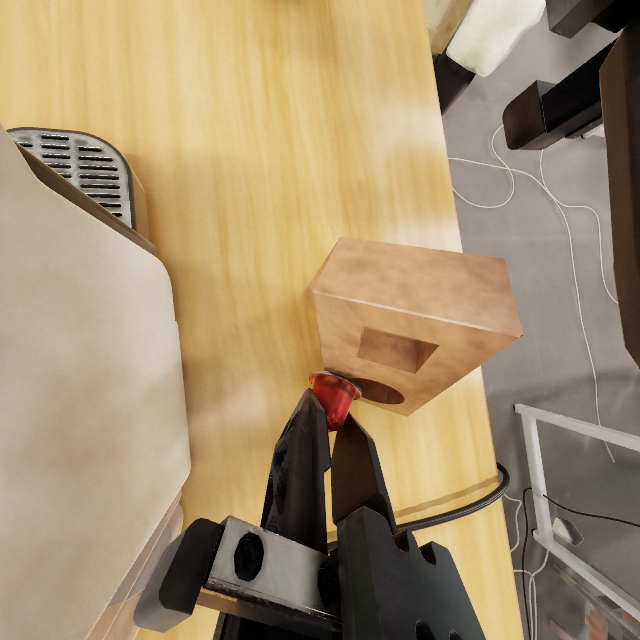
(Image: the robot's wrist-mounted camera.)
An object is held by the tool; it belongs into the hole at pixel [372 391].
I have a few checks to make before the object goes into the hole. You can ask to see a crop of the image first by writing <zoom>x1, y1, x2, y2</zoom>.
<zoom>220, 270, 420, 470</zoom>
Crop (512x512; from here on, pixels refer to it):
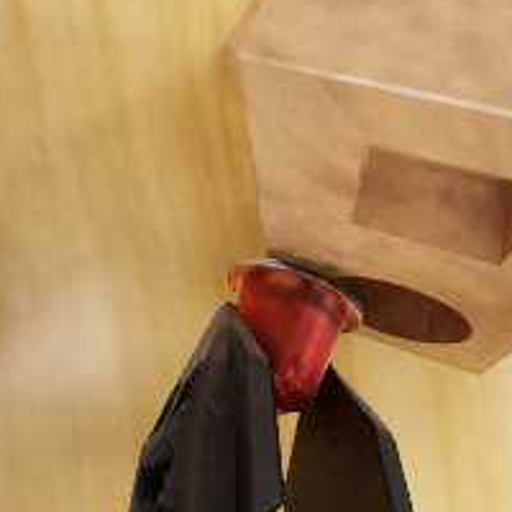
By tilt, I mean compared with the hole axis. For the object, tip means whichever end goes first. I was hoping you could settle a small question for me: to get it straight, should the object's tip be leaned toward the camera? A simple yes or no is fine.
Yes
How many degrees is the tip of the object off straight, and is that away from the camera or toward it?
6°, away from the camera
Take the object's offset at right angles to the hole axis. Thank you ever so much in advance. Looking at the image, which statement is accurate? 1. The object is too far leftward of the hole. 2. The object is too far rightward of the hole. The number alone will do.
1
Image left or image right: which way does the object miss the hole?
Image left
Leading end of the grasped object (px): [293, 295]
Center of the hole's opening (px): [390, 311]
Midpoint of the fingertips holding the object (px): [273, 338]
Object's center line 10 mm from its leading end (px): [282, 331]
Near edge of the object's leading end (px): [296, 262]
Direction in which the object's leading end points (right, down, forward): [0.33, -0.72, 0.61]
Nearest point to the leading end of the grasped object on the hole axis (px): [387, 326]
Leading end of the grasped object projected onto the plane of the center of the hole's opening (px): [297, 281]
